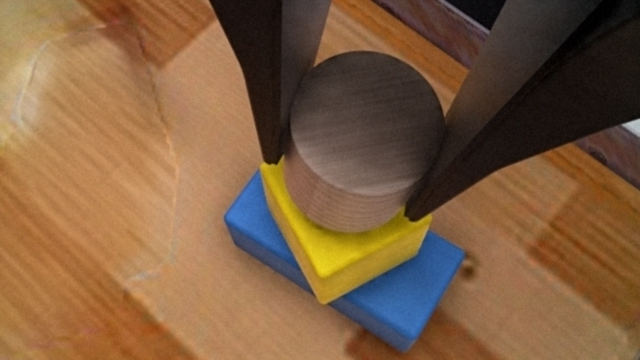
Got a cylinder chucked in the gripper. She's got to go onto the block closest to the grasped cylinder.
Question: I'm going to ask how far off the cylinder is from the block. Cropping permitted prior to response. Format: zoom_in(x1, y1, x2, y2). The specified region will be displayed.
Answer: zoom_in(200, 50, 510, 360)
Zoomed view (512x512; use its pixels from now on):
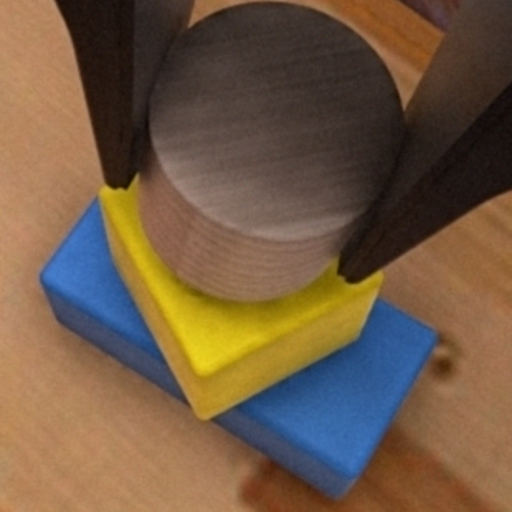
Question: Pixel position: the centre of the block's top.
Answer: x=239, y=231
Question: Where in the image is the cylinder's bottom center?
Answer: x=244, y=197
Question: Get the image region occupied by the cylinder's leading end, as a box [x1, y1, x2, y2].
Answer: [136, 98, 350, 302]
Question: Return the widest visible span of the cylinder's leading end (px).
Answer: 216
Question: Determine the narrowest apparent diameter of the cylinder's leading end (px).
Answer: 201
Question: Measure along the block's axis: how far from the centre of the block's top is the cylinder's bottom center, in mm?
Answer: 6 mm
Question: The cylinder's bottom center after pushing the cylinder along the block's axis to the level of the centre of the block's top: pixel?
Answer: x=243, y=214
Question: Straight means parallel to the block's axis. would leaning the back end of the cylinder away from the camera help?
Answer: yes
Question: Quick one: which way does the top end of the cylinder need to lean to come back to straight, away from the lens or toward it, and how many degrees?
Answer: Away from the lens, 3°
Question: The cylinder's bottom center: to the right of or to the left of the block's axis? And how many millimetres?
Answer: 0 mm
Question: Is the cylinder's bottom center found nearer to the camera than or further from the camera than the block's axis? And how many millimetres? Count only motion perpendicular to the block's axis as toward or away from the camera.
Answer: 3 mm further
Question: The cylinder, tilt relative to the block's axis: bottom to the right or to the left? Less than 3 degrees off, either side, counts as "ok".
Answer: left
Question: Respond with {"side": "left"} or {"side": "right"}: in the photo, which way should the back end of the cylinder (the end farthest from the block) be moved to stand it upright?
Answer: {"side": "left"}
